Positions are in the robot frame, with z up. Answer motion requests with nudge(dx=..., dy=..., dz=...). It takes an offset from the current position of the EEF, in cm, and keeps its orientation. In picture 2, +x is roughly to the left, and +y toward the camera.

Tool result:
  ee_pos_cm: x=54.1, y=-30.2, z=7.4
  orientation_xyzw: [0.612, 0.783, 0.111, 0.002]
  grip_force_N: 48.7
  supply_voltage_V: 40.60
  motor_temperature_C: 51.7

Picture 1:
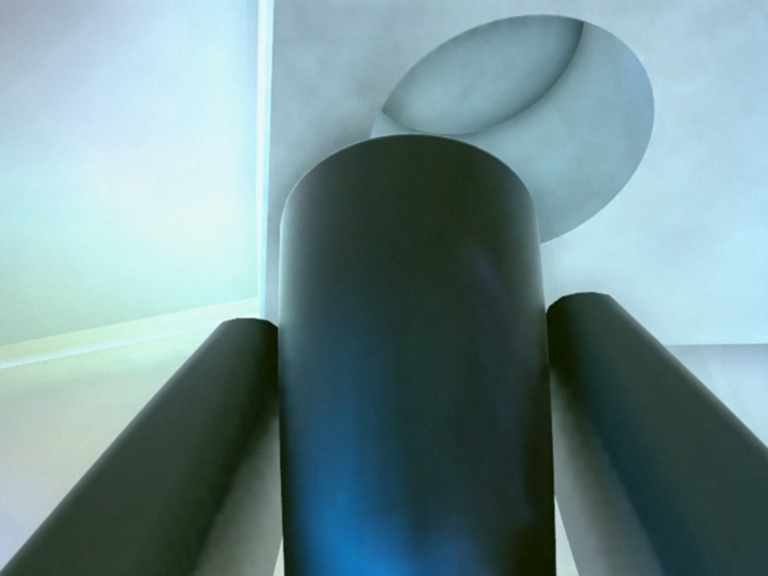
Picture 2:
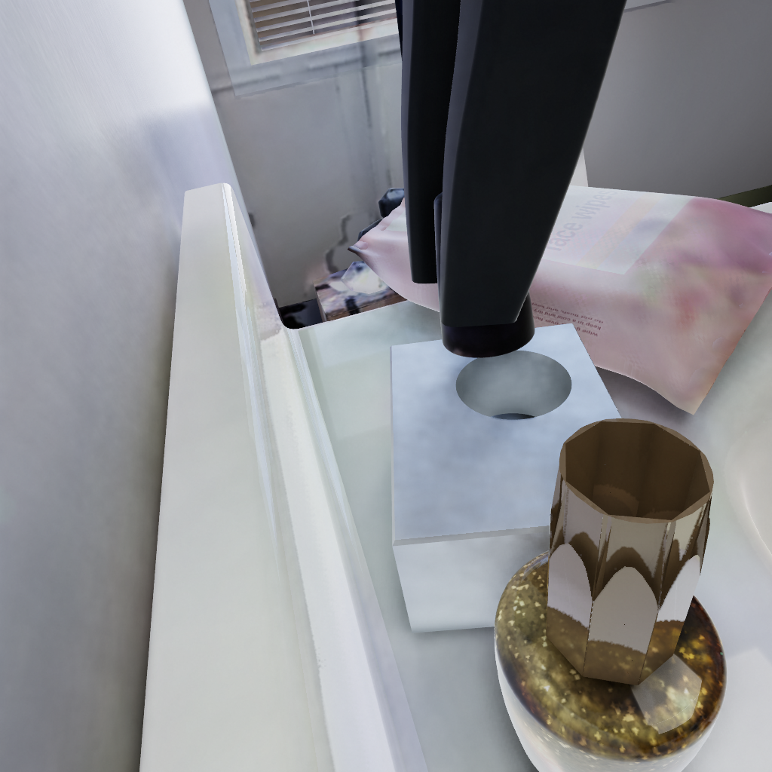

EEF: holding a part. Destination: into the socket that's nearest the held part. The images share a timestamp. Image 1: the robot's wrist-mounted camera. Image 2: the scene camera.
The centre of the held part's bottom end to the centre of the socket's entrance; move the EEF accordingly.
nudge(dx=-0.5, dy=1.0, dz=-0.7)
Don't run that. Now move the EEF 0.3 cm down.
nudge(dx=0.0, dy=0.0, dz=-0.3)
